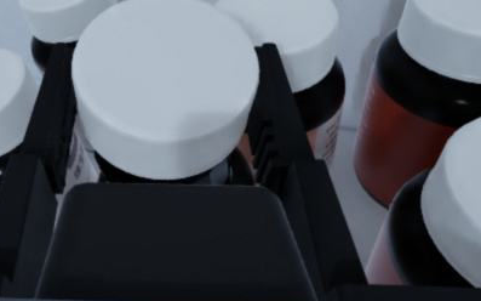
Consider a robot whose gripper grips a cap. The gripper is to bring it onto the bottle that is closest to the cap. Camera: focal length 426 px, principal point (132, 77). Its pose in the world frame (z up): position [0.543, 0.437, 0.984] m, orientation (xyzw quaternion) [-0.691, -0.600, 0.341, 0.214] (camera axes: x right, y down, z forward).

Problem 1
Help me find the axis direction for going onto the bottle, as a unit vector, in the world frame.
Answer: [0.00, 0.00, -1.00]

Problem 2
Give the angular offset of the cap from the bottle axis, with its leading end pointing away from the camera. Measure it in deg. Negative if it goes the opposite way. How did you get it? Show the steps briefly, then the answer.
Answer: Leading end at (162, 99)
10 mm back along its center line: (163, 78)
If it were straight, that would be at (155, 74)
The difference has a component of 5.4 px towards the camera
At about 2.58 px/mm, that's 5.4 / 2.58 = 2.1 mm
Its top leans asin(2.1 / 10) = 12° that way, so its leading end points away from the camera
=> 12

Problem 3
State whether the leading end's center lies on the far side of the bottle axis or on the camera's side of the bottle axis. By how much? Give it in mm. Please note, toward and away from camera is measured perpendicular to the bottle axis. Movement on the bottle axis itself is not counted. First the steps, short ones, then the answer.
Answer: Leading end at (162, 99), bottle at (158, 137)
Gap along the axis ≈ 17.6 mm
Pushed straight on, it lands at (171, 137)
Its miss has a component of 3.5 px towards the camera
Scale that way ≈ 2.52 px/mm
Offset = 3.5 / 2.52 = 1.4 mm
=> 1.4 mm to the camera's side

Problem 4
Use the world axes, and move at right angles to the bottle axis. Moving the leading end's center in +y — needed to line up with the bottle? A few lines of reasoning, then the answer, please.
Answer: Move right ≈ -4.1 mm, along [-0.10, 0.99, 0.00]
Move away from the camera ≈ 1.4 mm, along [-0.99, -0.10, 0.00]
y: -4.1 × 0.99 + 1.4 × -0.1 = -4.2 mm
=> no

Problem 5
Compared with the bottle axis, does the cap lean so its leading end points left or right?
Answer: left

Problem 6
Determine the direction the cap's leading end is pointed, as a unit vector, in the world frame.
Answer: [-0.19, -0.18, -0.97]

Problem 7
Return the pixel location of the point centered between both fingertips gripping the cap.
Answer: (162, 64)

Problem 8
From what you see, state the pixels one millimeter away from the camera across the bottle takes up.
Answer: 2.5

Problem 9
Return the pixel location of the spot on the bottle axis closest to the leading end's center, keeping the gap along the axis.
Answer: (147, 99)
